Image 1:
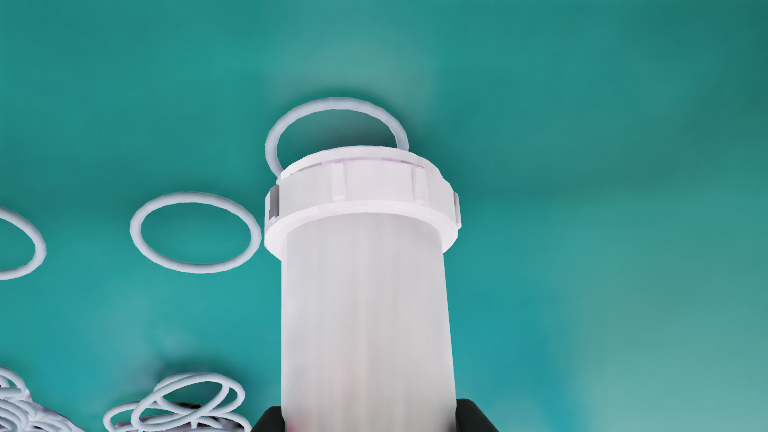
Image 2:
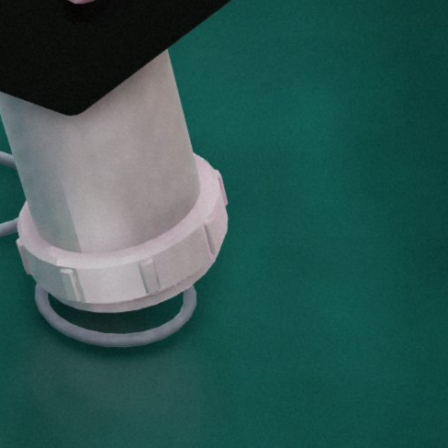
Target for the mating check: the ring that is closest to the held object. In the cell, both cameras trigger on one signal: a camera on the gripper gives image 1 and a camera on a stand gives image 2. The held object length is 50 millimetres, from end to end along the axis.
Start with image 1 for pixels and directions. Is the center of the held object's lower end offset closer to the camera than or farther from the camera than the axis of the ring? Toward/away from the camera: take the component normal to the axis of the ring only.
closer

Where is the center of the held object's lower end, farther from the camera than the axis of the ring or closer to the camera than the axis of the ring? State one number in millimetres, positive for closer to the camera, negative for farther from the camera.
1.9

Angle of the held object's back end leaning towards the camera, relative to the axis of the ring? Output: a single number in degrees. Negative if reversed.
-15

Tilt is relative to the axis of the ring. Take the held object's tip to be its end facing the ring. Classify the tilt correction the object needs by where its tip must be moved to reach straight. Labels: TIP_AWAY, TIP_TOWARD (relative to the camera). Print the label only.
TIP_AWAY

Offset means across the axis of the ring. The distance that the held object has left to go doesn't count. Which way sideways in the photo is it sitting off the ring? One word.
right

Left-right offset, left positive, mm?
-3.4 mm

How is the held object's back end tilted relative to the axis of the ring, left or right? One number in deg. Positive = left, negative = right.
1
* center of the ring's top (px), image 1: [337, 155]
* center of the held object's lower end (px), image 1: [359, 183]
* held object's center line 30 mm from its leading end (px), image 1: [367, 370]
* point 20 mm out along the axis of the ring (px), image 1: [341, 251]
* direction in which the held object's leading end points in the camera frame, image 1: [-0.05, -0.92, 0.40]
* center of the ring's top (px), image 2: [115, 290]
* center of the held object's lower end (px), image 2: [132, 259]
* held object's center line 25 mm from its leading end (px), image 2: [93, 117]
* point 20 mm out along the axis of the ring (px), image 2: [121, 178]
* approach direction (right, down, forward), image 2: [-0.01, 0.77, 0.63]
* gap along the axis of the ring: 8.1 mm
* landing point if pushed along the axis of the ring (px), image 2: [130, 303]
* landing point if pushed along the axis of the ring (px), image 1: [356, 146]

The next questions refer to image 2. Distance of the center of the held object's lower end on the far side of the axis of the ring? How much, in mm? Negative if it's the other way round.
-3.2
